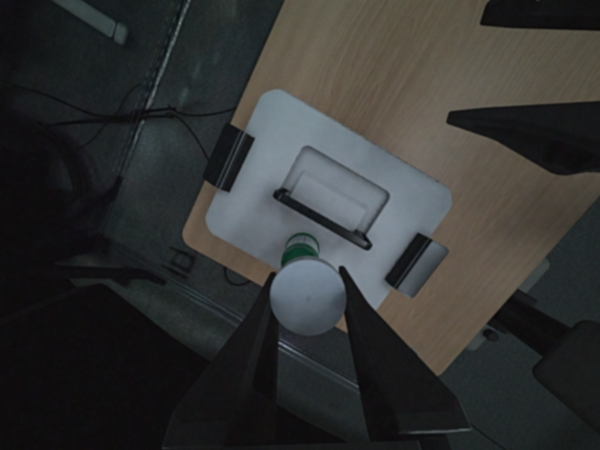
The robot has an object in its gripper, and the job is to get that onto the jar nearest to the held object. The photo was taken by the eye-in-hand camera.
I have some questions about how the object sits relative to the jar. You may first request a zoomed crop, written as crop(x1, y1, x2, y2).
crop(190, 200, 370, 380)
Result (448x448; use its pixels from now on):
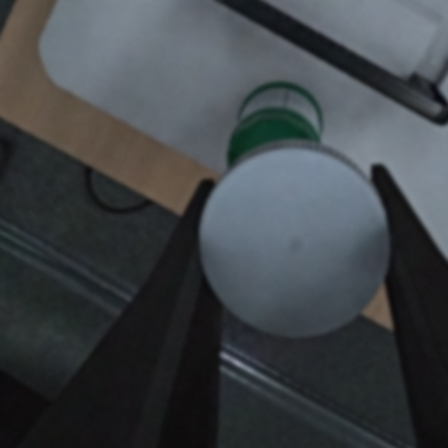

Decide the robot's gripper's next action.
Tilt the object's back end 10° further from the camera, pivoting on its leading end. Shift the object 8.0 mm to the left and 12.8 mm further from the camera. Then guide it straight on.

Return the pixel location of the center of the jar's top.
(273, 163)

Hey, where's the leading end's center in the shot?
(294, 228)

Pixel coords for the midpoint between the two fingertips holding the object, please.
(293, 183)

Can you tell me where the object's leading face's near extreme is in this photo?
(305, 140)

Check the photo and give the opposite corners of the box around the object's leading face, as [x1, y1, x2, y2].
[206, 139, 385, 316]

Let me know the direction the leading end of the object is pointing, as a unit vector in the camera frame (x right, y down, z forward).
[0.08, -0.01, 1.00]

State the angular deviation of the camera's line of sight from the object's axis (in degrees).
19°

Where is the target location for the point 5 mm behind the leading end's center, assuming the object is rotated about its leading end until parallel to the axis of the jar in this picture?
(294, 240)

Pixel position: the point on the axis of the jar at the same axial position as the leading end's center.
(254, 273)

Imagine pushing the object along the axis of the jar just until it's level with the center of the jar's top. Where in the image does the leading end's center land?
(299, 133)
